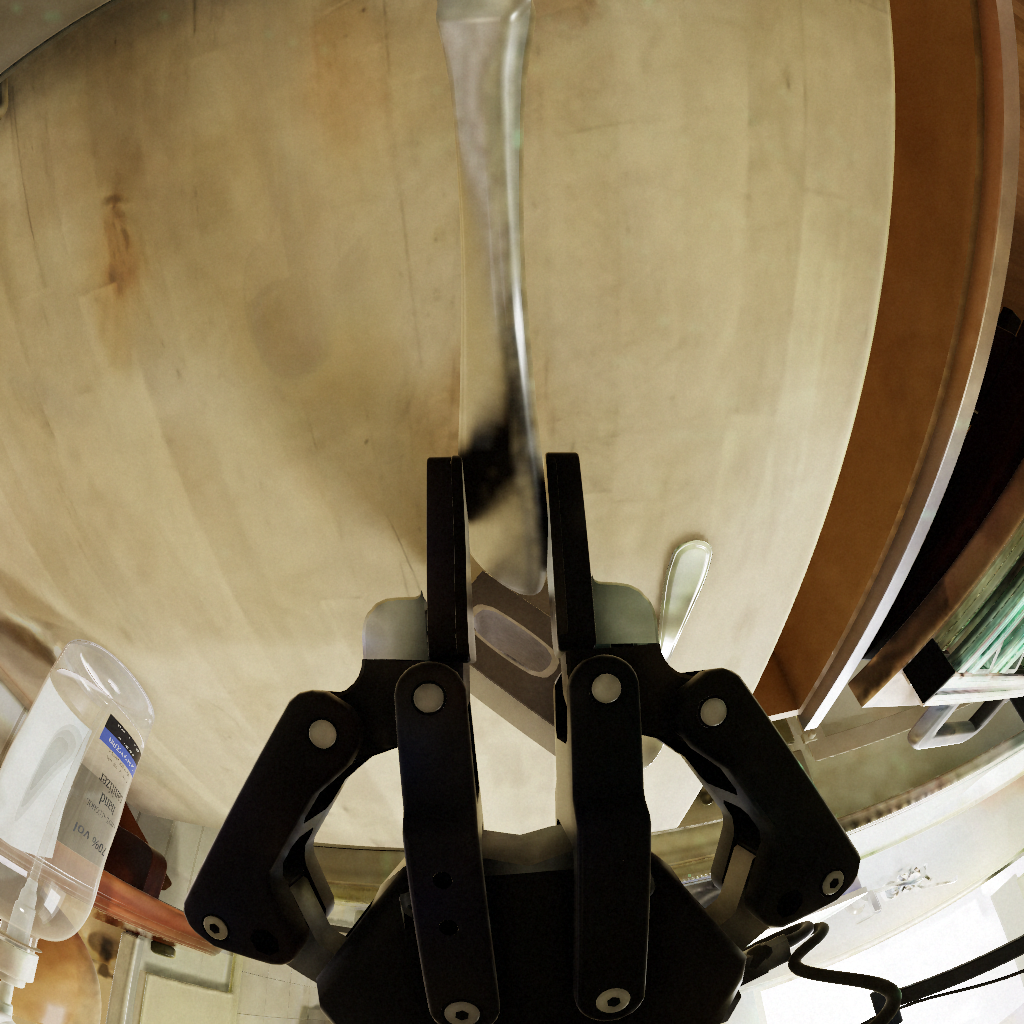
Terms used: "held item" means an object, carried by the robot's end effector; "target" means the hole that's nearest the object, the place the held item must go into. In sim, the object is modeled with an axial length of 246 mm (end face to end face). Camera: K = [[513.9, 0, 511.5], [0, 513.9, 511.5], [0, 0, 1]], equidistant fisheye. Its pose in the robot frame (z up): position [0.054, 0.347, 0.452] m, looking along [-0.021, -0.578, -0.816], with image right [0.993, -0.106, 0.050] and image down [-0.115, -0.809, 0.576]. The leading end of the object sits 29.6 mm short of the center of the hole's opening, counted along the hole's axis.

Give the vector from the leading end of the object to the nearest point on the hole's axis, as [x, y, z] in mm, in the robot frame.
[-0.1, -2.0, 5.4]
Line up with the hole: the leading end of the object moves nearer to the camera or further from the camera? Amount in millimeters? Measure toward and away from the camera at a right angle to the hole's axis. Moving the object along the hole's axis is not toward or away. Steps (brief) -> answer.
Leading end at (505, 578), hole at (511, 640)
Gap along the axis ≈ 29.6 mm
Pushed straight in, it lands at (510, 622)
Its miss has a component of 17.7 px further from the camera
Scale that way ≈ 3.06 px/mm
Offset = 17.7 / 3.06 = 5.8 mm
Final answer: nearer, 5.8 mm
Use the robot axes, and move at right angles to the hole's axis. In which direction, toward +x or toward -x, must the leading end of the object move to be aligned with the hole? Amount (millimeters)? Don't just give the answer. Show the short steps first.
Move to the right ≈ -0.2 mm, along [1.00, -0.04, -0.03]
Move further from the camera ≈ -5.8 mm, along [-0.01, 0.34, -0.94]
x: -0.2 × 1.0 + -5.8 × -0.01 = -0.1 mm
Final answer: -x, 0.1 mm
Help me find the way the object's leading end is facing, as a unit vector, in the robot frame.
[-0.07, -0.94, -0.34]
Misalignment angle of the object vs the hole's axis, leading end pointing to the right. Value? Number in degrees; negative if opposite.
-1
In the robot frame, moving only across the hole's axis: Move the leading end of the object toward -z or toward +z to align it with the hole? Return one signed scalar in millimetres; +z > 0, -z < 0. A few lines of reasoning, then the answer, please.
Move to the right ≈ -0.2 mm, along [1.00, -0.04, -0.03]
Move further from the camera ≈ -5.8 mm, along [-0.01, 0.34, -0.94]
z: -0.2 × -0.03 + -5.8 × -0.94 = 5.5 mm
Final answer: 5.5
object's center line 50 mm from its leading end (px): (497, 444)
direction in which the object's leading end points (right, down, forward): [0.02, 0.57, 0.82]
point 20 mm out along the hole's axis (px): (508, 614)
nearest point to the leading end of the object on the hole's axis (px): (507, 599)
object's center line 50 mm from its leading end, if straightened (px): (492, 445)
